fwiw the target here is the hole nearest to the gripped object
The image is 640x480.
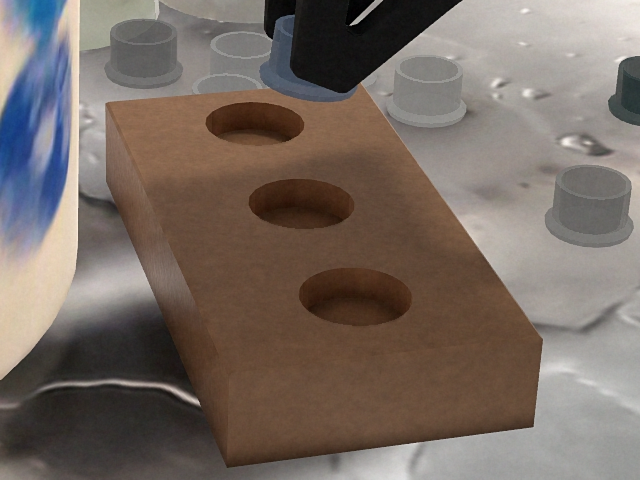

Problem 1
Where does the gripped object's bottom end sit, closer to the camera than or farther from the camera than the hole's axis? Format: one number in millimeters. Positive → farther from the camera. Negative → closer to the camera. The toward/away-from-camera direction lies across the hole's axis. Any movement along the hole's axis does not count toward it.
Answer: 2

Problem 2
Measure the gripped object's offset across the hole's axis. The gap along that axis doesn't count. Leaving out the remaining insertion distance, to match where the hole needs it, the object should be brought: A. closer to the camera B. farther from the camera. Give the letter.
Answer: A

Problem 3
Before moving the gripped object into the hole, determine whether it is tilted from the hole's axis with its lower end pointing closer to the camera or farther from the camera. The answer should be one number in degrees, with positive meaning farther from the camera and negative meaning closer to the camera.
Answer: -3.8

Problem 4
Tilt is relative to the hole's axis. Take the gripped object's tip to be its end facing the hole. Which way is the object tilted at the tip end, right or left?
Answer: Left

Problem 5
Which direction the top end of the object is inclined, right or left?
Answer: It is inclined to the right.

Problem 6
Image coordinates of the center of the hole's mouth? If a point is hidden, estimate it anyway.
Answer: (301, 203)

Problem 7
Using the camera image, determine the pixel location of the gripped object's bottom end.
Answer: (307, 83)

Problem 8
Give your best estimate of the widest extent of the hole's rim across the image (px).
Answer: 106 px

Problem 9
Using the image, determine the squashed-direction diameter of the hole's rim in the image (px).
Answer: 50 px

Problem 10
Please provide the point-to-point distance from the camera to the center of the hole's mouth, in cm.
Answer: 49.2 cm

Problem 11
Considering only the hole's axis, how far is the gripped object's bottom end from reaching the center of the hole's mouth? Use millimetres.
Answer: 30 mm

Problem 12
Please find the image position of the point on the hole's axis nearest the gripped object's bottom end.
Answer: (306, 86)

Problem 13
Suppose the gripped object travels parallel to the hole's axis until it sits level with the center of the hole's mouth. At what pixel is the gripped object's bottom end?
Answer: (302, 199)
